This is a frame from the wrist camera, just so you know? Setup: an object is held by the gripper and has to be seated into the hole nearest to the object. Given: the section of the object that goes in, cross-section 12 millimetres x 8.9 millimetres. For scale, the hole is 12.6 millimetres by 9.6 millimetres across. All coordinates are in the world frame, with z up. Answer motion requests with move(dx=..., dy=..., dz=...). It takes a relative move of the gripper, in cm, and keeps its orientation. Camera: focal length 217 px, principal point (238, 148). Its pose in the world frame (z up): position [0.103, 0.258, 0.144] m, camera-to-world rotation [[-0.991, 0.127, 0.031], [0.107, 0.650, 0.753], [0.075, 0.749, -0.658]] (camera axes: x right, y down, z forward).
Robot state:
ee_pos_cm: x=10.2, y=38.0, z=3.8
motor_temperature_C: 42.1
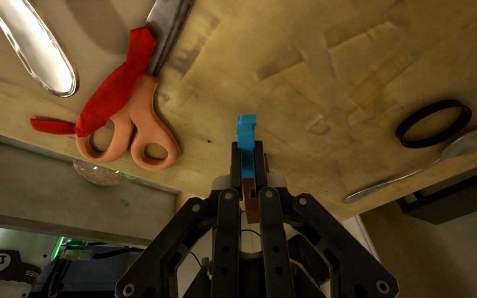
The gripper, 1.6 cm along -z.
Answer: move(dx=0.0, dy=0.0, dz=-1.6)

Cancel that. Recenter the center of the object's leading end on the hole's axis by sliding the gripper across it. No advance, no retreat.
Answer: move(dx=-0.5, dy=0.0, dz=0.3)
